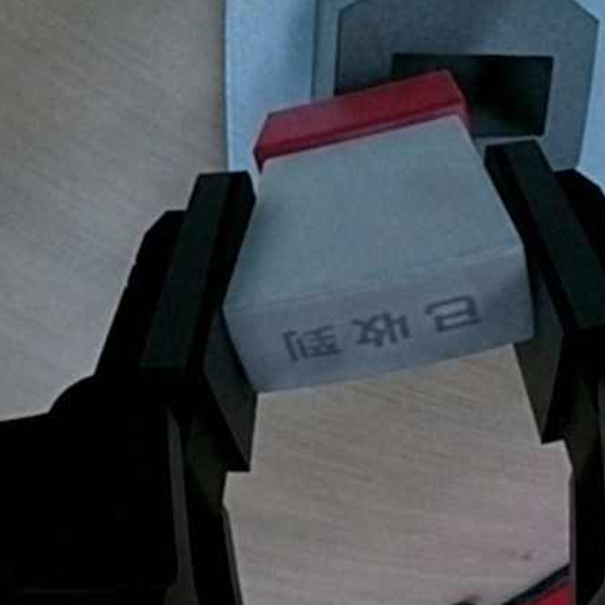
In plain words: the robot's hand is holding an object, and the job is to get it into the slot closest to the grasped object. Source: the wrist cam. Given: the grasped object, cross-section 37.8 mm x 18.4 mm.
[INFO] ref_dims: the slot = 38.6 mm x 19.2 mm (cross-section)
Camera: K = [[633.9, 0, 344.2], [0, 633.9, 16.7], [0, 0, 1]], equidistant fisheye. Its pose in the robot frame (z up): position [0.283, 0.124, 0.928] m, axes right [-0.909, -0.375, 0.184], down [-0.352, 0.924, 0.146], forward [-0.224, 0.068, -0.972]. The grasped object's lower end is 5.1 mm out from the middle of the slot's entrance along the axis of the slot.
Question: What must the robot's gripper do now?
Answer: Tilt the object's back end 11° right, pivoting on its leading end. Turn it 18° clockwise, as seen from its back end. Shift the object 0.0252 m right and 0.0046 m up in the image. Then guide it straight in.

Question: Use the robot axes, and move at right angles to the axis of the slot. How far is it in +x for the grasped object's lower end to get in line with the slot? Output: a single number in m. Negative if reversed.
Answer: -0.0215

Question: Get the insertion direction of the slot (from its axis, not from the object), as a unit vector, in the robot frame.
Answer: [0.00, 0.00, -1.00]

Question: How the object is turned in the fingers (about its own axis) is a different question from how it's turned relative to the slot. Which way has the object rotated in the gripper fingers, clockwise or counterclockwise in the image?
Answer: Counterclockwise

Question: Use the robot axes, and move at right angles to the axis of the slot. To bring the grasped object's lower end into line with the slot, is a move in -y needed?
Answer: Yes
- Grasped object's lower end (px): [366, 132]
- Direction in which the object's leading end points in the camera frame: [0.01, -0.17, 0.99]
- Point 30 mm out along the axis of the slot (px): [535, 141]
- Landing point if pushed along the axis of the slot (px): [361, 124]
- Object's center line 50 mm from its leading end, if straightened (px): [448, 250]
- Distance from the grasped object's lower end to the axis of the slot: 0.0256 m
